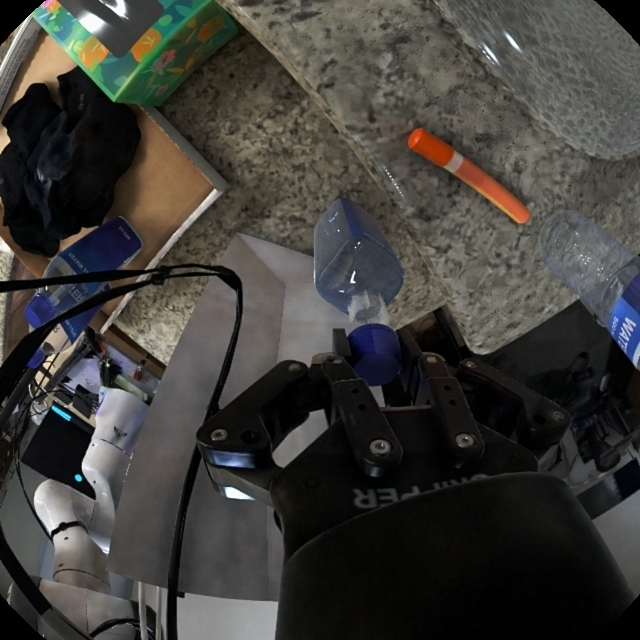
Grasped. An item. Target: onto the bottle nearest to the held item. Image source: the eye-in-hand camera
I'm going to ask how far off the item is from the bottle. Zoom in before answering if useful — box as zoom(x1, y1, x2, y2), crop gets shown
zoom(300, 270, 440, 410)
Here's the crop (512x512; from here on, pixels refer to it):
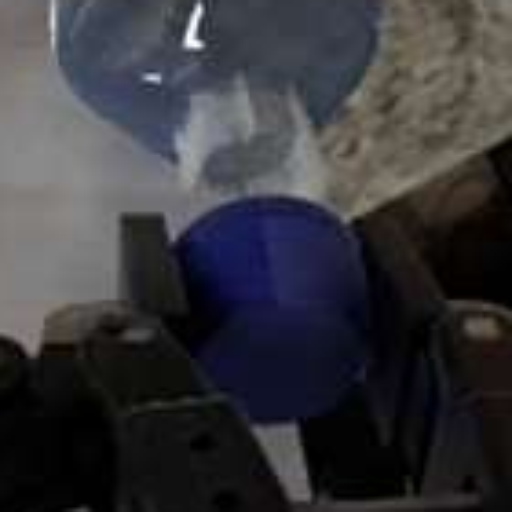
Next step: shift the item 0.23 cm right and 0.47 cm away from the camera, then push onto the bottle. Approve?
Not yet. Tilt the item's rear end 3° away from the camera, pivoting on its leading end. Then make that move, and guide it straight on.
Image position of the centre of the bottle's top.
(256, 184)
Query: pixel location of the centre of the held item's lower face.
(260, 270)
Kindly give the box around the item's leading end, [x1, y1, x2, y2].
[161, 190, 357, 341]
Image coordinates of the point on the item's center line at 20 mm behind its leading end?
(278, 362)
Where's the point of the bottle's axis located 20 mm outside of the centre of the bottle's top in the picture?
(273, 260)
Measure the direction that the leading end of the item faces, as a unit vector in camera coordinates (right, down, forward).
[0.01, -0.60, 0.80]
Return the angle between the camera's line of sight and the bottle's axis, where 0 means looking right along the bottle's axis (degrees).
40°
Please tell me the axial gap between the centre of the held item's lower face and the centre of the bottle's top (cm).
2.65 cm
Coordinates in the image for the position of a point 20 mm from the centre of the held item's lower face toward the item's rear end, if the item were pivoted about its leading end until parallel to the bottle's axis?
(279, 366)
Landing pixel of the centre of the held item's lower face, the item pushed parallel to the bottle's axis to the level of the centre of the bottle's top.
(239, 167)
